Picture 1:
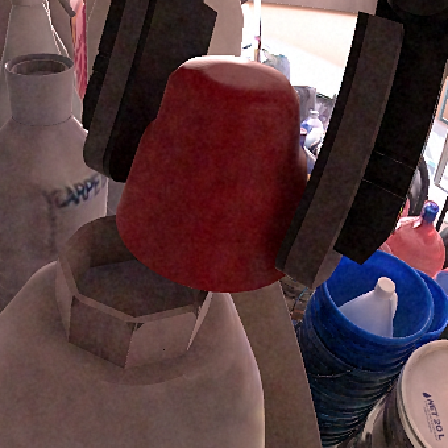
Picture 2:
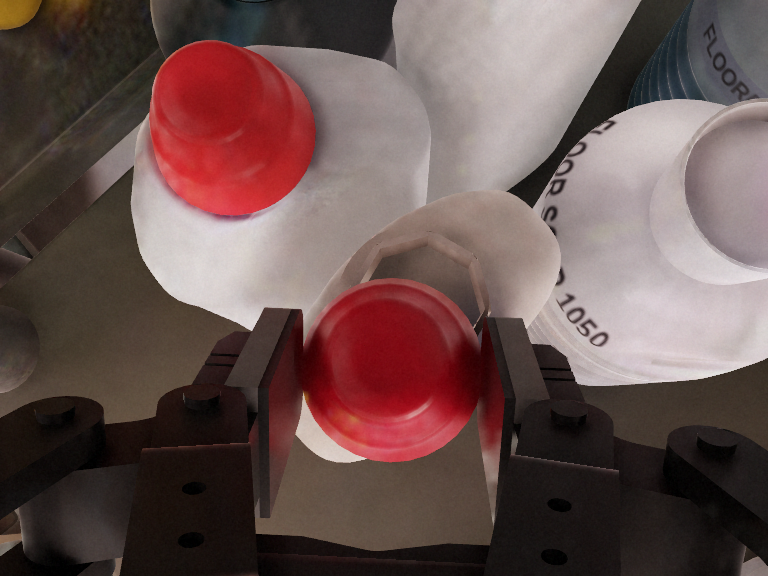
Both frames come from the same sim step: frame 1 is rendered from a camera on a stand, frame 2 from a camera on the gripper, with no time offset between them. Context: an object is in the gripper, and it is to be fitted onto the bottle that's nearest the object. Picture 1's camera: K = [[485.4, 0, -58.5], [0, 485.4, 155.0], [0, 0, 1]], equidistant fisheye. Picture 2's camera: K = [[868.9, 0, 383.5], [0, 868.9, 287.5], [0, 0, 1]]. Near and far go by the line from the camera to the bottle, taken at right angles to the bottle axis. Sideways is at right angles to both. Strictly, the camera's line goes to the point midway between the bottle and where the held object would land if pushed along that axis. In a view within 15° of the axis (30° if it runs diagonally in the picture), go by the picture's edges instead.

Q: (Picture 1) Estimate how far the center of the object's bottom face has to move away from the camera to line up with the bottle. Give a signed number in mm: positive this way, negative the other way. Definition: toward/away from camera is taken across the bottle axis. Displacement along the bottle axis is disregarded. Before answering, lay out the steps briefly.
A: Bottom at [210, 225], bottle at [139, 260]
Gap along the axis ≈ 2.9 mm
Pushed straight on, it lands at [207, 237]
Its miss has a component of 34.6 px away from the camera
Scale that way ≈ 3.67 px/mm
Offset = 34.6 / 3.67 = 9.4 mm
Answer: -9.4
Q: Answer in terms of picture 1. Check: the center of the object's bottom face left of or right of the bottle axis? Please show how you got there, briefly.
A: Bottom at [210, 225], bottle at [139, 260]
Gap along the axis ≈ 2.9 mm
Pushed straight on, it lands at [207, 237]
Its miss has a component of 62.0 px right
Scale that way ≈ 5.53 px/mm
Offset = 62.0 / 5.53 = 11.2 mm
Answer: right
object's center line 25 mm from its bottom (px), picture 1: [233, 93]
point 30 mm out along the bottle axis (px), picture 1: [157, 93]
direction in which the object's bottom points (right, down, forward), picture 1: [0.13, 0.86, 0.49]
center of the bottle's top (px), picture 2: [419, 300]
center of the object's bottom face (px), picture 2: [391, 368]
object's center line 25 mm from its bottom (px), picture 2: [386, 362]
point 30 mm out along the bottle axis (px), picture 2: [421, 279]
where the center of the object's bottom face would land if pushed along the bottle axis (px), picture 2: [391, 369]
